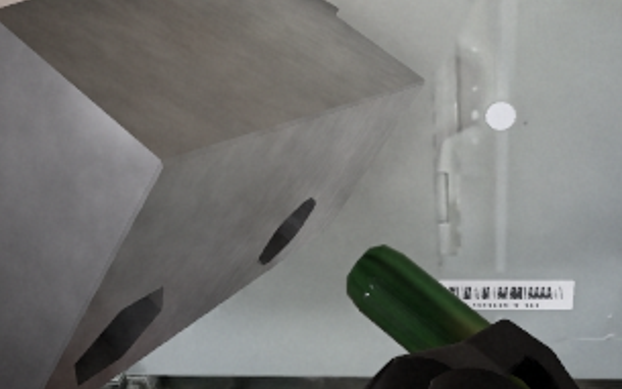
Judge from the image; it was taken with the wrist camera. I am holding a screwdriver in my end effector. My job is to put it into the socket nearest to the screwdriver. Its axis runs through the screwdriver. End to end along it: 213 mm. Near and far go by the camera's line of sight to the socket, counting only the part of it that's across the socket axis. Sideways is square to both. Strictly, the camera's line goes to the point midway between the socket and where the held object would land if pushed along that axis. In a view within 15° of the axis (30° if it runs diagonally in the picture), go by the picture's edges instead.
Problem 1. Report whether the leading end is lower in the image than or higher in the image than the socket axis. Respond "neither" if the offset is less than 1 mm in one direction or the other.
Higher

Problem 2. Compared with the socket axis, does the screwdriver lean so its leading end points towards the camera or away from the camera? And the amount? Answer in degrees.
Towards, 2°
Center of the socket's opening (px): x=287, y=231
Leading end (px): x=356, y=261
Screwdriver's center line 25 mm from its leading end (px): x=437, y=327
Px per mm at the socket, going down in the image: 4.1
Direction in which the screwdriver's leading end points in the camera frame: [-0.78, -0.59, 0.21]
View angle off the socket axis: 78°
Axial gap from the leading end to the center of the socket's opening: 17.8 mm
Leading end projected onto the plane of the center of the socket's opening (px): x=302, y=216
